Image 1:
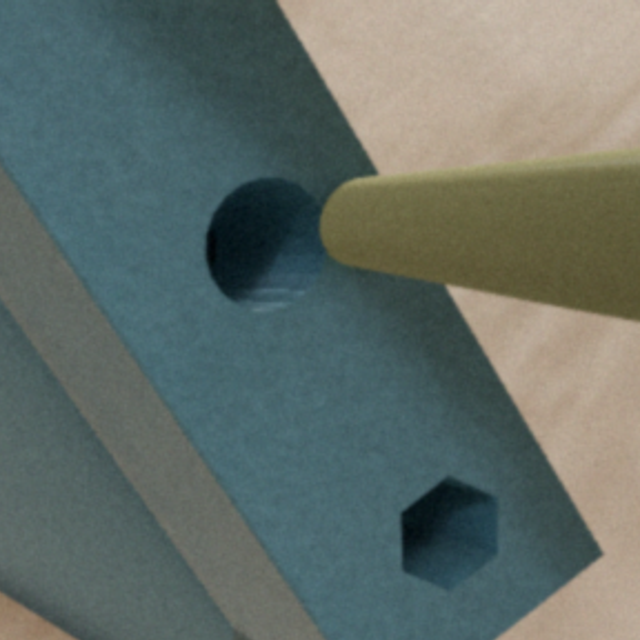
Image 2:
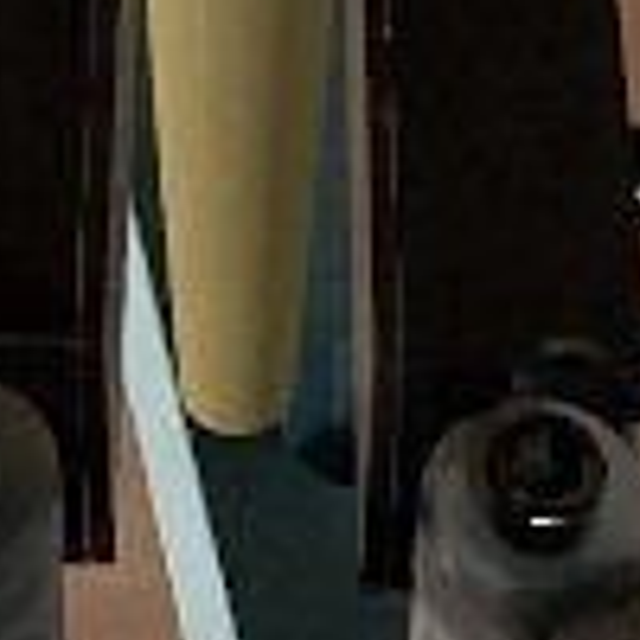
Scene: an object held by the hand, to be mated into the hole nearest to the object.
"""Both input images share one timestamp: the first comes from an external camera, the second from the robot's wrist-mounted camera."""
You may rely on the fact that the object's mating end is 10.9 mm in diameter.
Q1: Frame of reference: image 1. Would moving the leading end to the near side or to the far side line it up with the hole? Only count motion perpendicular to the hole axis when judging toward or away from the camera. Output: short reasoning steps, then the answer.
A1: Image 1: leading end at [359, 222], hole at [267, 244]
Image 2: leading end at [237, 385], hole at [366, 409]
Let g be the gap along the axis, d the offset away from image 1's camera, and s the offset downward in image 1
s ≈ -1.6 mm
In image 1 it looks 8.6 mm out along the axis: 0.47 g + 0.88 d + 0.01 s = 8.6
In image 2 it looks -9.7 mm across the axis (right is positive): -0.96 d + 0.29 s = -9.7
Solving: g = 0.3 mm, d = 9.6 mm
Answer: Near side
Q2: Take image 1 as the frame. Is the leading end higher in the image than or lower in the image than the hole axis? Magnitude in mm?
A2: Higher, 1.6 mm
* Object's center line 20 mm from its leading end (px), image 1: [501, 228]
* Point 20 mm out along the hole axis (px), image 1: [389, 237]
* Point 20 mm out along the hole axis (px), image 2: [371, 249]
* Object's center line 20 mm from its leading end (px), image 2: [239, 208]
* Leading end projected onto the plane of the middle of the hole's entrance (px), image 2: [237, 388]
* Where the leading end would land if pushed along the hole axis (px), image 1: [357, 222]
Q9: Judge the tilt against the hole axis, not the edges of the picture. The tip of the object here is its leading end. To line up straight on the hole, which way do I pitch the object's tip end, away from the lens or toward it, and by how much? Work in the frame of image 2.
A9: Away from the lens, 4°
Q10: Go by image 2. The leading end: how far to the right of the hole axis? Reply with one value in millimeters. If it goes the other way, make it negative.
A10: -9.6
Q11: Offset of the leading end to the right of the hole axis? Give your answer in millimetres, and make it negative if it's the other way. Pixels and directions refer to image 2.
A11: -9.6
